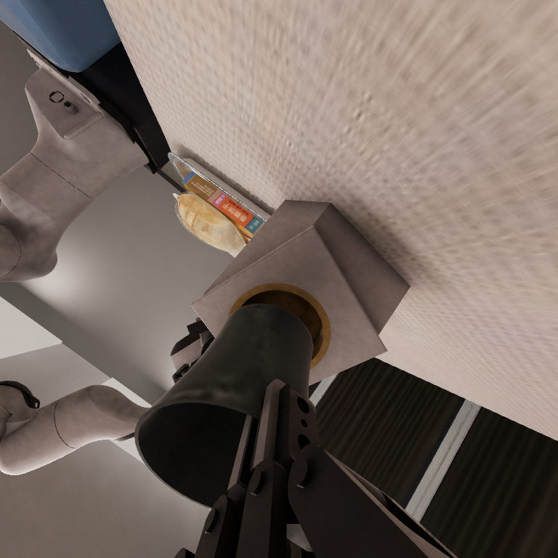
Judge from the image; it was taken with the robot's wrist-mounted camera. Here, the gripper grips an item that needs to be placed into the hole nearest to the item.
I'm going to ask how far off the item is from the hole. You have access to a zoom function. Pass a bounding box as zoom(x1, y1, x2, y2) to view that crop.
zoom(120, 228, 450, 558)
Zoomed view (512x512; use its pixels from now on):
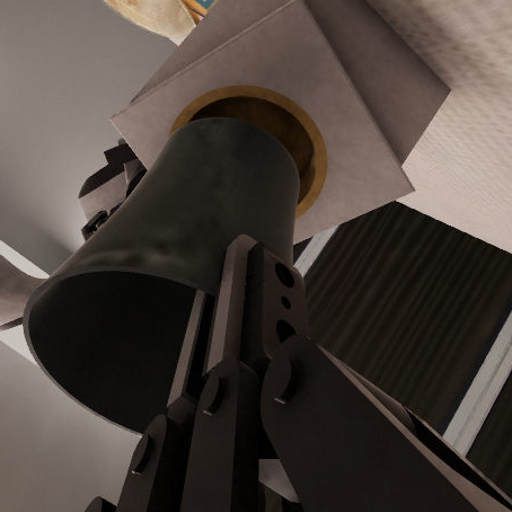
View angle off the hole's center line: 30 degrees
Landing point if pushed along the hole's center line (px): (229, 170)
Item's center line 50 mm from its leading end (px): (203, 252)
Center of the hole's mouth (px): (244, 163)

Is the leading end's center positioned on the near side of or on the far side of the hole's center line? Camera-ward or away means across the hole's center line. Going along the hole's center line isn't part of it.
Far side
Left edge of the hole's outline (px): (177, 143)
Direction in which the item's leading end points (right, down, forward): [0.16, -0.38, 0.91]
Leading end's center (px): (227, 178)

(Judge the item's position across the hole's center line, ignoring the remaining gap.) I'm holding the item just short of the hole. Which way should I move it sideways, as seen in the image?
Right.

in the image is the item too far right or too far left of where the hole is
too far left

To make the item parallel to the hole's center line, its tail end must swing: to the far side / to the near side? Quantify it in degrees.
Near side, 8 degrees
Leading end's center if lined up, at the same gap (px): (243, 170)
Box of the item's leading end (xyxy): [160, 116, 298, 231]
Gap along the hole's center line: 8.1 mm
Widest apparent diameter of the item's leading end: 141 px
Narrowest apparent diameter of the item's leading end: 111 px

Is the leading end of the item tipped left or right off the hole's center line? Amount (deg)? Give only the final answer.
Right, 1 degree
